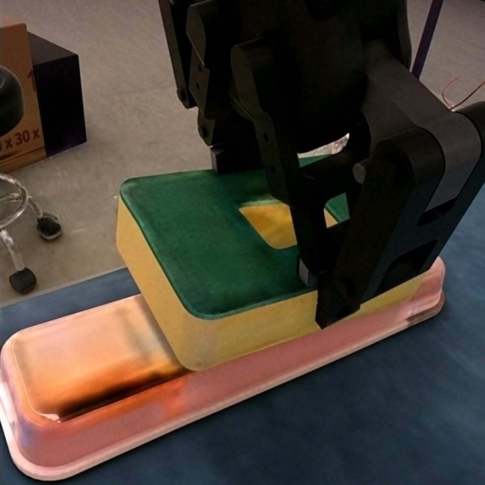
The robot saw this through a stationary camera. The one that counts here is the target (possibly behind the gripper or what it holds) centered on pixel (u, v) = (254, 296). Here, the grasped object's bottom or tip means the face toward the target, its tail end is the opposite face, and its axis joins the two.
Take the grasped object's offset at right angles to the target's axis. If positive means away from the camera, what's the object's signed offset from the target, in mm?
+8.4 mm
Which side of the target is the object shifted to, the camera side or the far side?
The far side, 8.4 mm.
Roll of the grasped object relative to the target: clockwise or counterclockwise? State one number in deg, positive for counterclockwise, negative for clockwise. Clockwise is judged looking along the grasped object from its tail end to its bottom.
0
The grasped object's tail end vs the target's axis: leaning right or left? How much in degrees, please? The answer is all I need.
right, 6°
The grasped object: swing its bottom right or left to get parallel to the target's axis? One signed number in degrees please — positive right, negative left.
6
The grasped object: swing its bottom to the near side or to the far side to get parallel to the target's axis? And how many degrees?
near side, 1°
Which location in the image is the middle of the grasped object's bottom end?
(268, 269)
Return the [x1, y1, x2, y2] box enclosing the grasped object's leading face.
[111, 199, 418, 379]
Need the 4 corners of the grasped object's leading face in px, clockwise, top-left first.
(111, 240), (323, 199), (418, 298), (184, 379)
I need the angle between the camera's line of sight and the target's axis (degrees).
46°
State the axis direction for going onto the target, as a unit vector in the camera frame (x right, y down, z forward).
[-0.09, 0.78, 0.62]
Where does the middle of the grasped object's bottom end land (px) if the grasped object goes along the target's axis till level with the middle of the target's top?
(266, 284)
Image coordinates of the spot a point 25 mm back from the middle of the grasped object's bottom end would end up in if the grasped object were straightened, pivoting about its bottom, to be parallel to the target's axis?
(277, 220)
